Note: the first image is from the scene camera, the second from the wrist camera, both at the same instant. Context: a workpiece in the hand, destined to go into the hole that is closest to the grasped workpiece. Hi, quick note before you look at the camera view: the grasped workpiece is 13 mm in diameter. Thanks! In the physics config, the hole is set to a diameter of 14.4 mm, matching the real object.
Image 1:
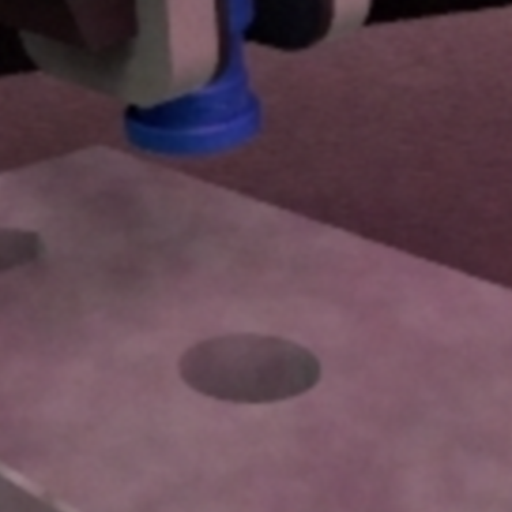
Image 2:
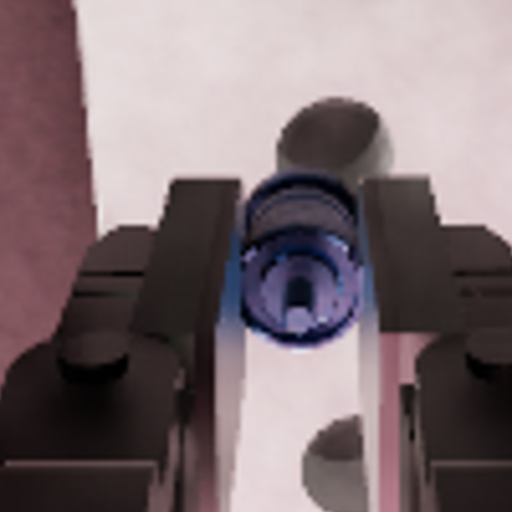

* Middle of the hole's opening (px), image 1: [249, 366]
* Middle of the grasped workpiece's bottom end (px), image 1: [193, 130]
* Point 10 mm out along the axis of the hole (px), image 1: [252, 273]
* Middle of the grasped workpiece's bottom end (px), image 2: [302, 225]
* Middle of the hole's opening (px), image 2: [335, 155]
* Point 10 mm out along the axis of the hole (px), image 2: [345, 186]
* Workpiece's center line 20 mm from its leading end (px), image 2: [298, 308]
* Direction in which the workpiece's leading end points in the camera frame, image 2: [0.00, -0.19, 0.98]
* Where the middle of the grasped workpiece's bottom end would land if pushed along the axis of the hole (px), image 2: [282, 139]
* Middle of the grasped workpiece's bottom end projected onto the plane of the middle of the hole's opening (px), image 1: [187, 379]
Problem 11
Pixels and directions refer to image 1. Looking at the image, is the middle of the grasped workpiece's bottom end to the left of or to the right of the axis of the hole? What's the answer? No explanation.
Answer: Left
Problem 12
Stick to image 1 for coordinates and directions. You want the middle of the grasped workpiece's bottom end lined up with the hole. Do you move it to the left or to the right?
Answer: Right
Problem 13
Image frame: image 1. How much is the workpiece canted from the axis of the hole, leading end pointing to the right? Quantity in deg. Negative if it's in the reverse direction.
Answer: 5
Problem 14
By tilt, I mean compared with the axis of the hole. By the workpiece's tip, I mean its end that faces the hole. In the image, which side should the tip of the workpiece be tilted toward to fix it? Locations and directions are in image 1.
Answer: Left
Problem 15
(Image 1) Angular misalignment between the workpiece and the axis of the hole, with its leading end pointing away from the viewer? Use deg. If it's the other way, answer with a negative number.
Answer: 4
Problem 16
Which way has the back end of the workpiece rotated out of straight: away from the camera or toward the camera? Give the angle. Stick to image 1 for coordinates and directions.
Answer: Toward the camera, 4°
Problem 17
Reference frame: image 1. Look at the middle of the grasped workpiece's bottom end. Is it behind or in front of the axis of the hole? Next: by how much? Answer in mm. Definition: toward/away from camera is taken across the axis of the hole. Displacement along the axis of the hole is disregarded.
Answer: In front, 2.8 mm
